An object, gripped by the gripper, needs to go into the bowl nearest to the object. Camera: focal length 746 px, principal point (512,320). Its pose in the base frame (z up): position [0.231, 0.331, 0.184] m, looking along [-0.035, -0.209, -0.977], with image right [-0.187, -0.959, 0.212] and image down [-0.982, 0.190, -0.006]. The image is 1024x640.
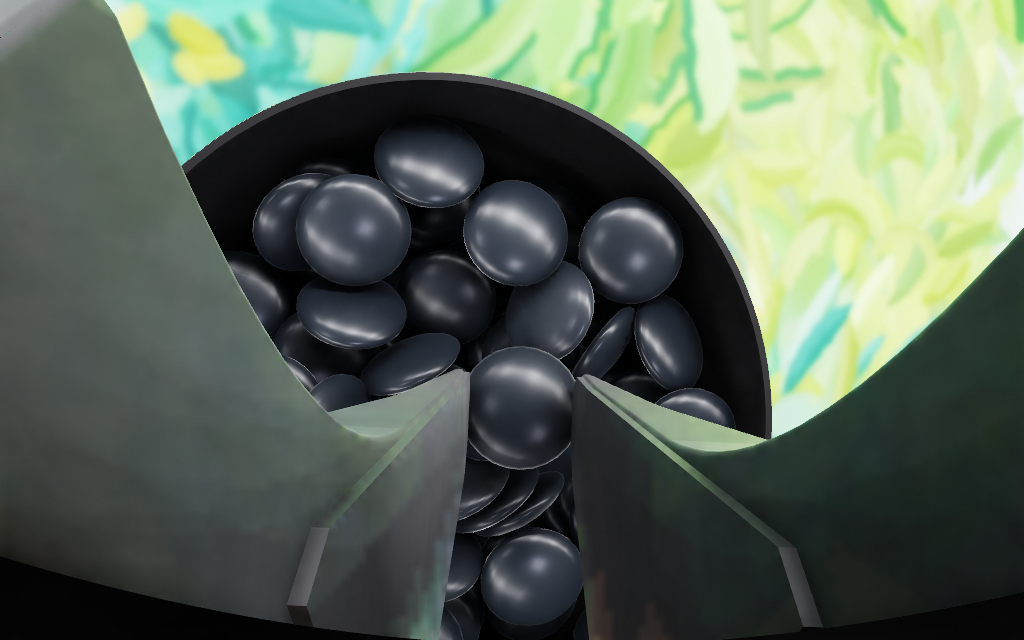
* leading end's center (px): (520,407)
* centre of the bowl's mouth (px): (451,427)
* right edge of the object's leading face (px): (580,405)
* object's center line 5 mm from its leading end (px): (522,407)
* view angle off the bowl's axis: 11 degrees
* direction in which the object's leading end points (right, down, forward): [-0.06, 0.11, 0.99]
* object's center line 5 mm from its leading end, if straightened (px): (526,410)
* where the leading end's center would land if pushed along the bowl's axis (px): (516,405)
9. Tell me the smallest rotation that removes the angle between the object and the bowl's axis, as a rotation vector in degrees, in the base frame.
[7, -7, 0]
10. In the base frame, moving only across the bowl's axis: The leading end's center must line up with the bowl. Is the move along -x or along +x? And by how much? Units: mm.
1.3 mm -x
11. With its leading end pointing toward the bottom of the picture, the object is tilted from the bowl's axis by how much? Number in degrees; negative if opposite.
+6
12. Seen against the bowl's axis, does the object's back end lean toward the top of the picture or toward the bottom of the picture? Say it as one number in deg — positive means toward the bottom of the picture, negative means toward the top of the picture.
-6
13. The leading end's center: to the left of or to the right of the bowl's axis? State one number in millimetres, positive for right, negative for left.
+12.2
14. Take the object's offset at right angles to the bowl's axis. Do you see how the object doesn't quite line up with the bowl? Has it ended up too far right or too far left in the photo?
It's ended up too far right.
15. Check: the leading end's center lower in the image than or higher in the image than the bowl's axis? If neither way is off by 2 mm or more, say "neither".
higher
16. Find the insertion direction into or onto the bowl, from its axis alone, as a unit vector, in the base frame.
[0.00, 0.00, -1.00]
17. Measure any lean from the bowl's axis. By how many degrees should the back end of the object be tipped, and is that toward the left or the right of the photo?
9°, toward the right.
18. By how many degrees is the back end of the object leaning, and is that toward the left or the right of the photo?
9°, toward the left.
